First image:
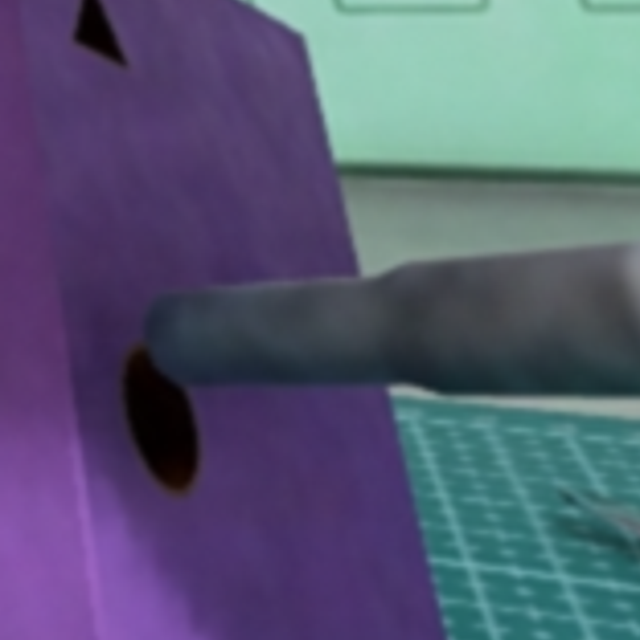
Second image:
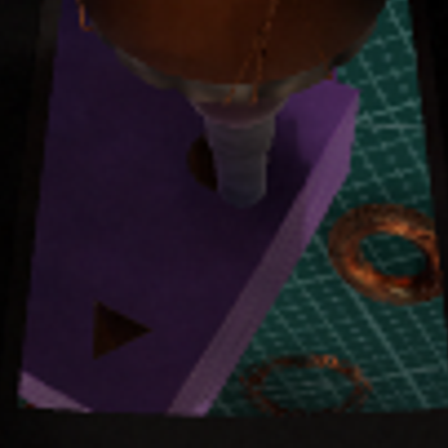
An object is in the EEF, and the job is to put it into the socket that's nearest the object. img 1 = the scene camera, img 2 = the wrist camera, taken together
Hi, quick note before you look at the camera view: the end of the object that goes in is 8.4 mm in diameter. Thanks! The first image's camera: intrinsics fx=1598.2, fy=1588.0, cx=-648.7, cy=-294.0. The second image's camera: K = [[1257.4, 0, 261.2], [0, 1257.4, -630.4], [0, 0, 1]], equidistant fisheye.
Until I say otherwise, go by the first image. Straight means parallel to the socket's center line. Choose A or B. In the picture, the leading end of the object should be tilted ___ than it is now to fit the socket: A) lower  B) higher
A
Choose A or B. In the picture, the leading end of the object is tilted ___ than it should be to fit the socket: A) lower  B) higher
B
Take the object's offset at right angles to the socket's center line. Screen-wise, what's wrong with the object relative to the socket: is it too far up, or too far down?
It's too far up on the screen.
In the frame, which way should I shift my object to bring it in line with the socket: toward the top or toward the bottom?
bottom
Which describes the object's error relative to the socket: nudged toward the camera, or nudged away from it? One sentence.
It's nudged toward the camera.
